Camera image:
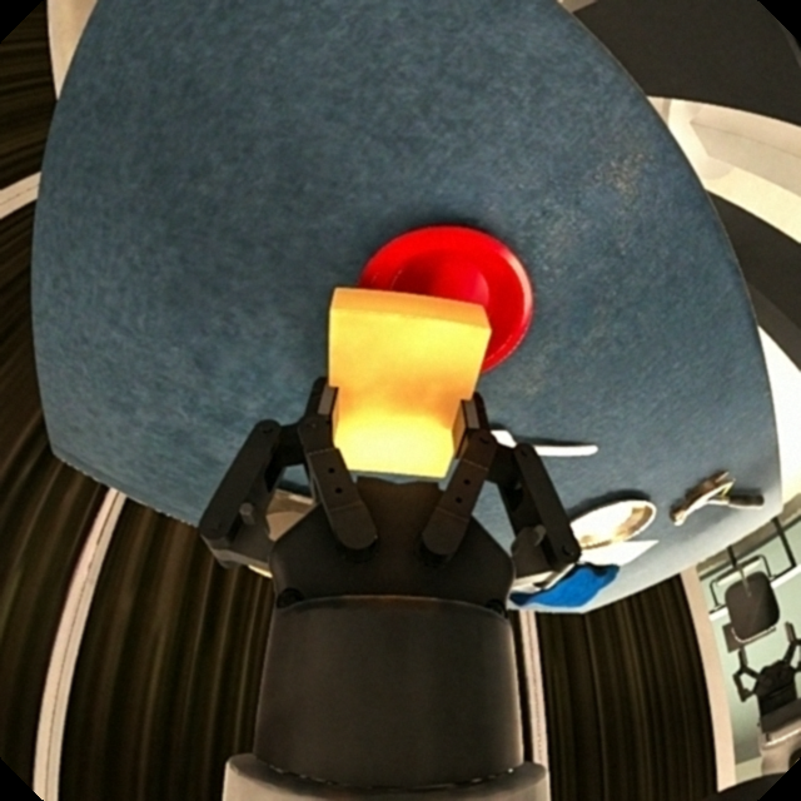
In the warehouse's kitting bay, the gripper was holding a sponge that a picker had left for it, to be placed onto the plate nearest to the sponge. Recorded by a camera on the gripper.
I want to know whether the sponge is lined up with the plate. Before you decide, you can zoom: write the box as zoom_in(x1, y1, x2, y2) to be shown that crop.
zoom_in(140, 210, 540, 610)
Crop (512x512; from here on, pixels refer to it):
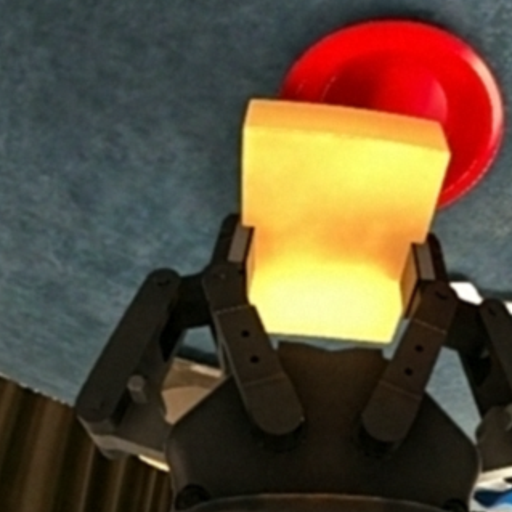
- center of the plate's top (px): (390, 131)
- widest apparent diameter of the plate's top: 229 px
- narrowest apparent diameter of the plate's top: 197 px
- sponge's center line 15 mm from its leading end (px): (331, 241)
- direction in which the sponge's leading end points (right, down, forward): [0.02, -0.65, 0.76]
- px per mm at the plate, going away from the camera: 2.0
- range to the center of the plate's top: 20.0 cm
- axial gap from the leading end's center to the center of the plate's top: 2.17 cm
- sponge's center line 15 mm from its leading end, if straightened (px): (331, 243)
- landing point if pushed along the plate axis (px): (332, 187)
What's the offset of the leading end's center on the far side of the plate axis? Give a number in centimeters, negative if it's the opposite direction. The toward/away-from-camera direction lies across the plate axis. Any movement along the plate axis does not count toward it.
2.74
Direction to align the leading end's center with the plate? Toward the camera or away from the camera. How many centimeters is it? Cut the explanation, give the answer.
toward, 2.74 cm
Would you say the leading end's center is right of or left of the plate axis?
left
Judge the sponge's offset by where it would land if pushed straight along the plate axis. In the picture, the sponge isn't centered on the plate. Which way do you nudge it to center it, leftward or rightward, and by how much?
Rightward, 26.6 mm
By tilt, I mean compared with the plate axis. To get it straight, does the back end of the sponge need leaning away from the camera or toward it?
Away from the camera
